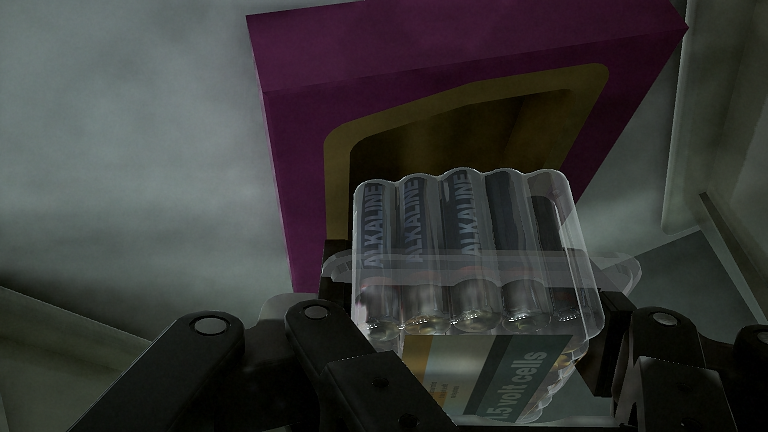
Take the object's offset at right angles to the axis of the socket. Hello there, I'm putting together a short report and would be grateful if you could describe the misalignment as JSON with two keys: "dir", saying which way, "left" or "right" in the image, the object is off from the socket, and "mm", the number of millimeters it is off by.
{"dir": "left", "mm": 5.7}

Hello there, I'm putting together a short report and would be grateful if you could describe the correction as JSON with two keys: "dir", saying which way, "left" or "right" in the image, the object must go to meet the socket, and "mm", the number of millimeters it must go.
{"dir": "right", "mm": 5.7}

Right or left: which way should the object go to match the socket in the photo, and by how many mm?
Right, 5.7 mm

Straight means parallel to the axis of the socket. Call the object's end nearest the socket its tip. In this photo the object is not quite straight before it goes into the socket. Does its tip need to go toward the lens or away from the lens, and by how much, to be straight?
Toward the lens, 11°

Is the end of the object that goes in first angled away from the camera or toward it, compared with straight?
away

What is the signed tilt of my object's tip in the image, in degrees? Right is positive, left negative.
12°

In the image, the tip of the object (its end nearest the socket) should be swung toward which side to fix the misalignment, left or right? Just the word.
left

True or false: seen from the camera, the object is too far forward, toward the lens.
False
